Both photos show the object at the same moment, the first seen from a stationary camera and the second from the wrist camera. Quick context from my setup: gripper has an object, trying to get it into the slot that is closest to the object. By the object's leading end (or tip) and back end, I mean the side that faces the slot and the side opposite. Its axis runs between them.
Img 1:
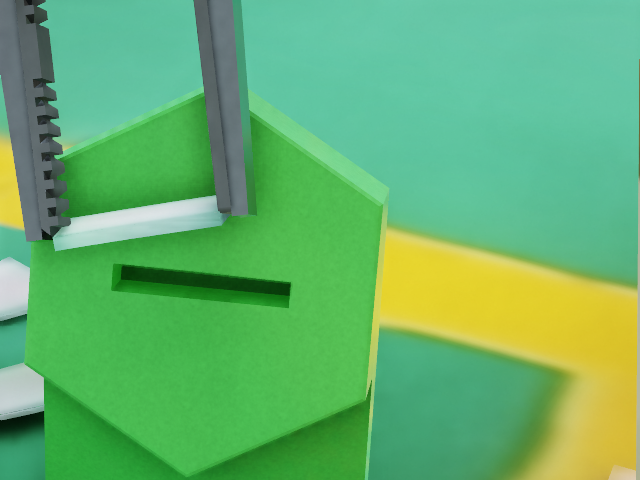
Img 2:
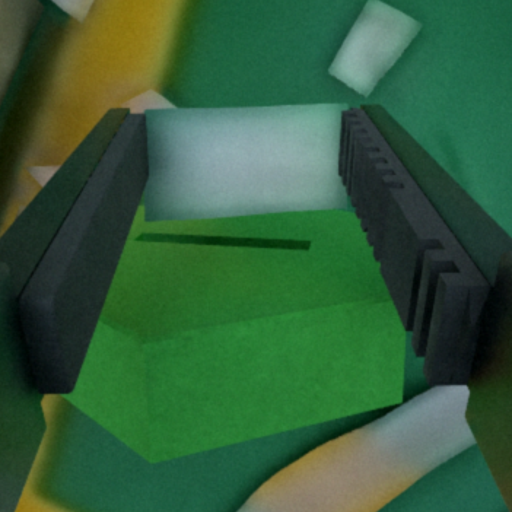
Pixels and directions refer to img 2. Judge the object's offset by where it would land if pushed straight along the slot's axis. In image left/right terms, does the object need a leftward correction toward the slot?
Yes
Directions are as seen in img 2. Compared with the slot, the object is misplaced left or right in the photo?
Right
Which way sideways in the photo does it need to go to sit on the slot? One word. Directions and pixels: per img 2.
left
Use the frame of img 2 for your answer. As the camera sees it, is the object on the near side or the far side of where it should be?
the near side
